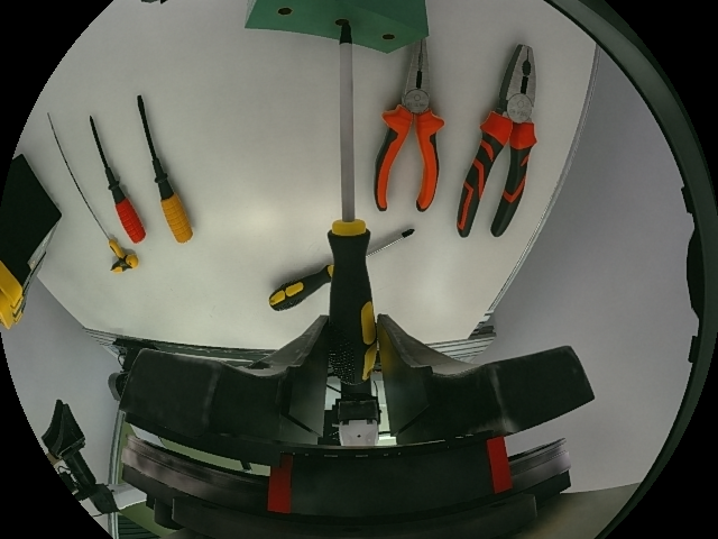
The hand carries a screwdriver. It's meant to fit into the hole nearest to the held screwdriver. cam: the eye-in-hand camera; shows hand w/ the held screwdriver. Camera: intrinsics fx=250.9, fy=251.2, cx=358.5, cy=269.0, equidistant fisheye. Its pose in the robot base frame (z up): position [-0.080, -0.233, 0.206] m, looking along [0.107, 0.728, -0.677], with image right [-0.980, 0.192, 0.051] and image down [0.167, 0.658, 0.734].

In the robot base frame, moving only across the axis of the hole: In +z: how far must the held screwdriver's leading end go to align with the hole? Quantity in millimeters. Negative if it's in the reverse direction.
-3.6
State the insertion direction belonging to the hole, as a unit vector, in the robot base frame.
[-0.18, -0.89, -0.42]
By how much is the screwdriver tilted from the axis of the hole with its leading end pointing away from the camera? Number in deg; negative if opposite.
-1
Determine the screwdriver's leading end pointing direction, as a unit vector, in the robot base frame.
[-0.18, -0.89, -0.41]
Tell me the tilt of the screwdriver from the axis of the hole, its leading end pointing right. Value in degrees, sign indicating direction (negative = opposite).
0
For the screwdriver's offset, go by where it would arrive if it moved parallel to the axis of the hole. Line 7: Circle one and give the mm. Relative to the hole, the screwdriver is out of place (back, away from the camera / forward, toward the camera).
Forward, toward the camera, 4.0 mm
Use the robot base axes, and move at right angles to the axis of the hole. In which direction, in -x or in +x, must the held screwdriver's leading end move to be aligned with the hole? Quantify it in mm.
+x, 2.0 mm
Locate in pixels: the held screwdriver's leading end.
(345, 22)
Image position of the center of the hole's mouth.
(342, 22)
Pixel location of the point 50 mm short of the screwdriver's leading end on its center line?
(346, 111)
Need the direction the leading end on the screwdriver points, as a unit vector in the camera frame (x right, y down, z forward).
[-0.01, -0.92, -0.39]
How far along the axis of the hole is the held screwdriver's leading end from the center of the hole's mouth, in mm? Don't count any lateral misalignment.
3.0 mm
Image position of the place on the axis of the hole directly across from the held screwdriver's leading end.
(342, 26)
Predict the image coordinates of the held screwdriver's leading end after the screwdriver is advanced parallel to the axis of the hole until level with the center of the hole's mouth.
(345, 18)
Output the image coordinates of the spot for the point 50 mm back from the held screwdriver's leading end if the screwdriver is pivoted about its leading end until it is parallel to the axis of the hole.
(347, 111)
